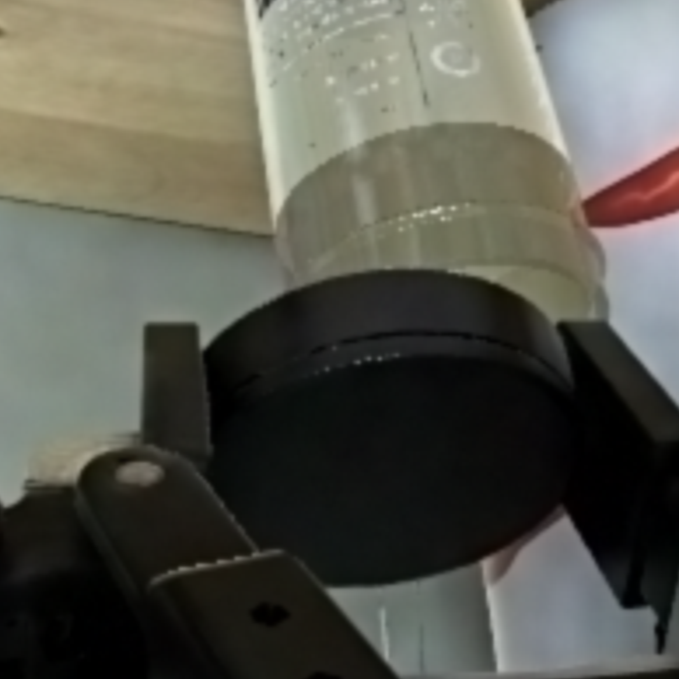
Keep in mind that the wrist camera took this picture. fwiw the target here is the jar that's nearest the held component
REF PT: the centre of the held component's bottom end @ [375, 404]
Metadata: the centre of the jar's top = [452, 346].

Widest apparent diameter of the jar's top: 321 px
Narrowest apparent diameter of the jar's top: 149 px

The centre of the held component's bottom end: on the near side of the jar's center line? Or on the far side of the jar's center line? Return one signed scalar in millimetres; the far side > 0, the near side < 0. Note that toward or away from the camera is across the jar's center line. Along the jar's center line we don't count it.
-11.2

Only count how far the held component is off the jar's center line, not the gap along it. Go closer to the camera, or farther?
Farther.
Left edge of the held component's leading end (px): [183, 438]
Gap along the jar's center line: 12.0 mm
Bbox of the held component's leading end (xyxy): [179, 266, 566, 513]
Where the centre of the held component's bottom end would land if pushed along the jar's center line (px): [362, 324]

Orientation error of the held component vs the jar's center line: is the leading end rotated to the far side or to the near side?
Far side

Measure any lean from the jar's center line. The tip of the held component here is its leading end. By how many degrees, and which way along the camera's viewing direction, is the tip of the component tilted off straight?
12° away from the camera

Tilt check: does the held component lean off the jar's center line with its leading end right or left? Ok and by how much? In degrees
Left, 1 degree
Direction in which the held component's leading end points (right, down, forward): [-0.02, -0.63, 0.77]

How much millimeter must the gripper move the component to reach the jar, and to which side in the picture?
11.6 mm to the right
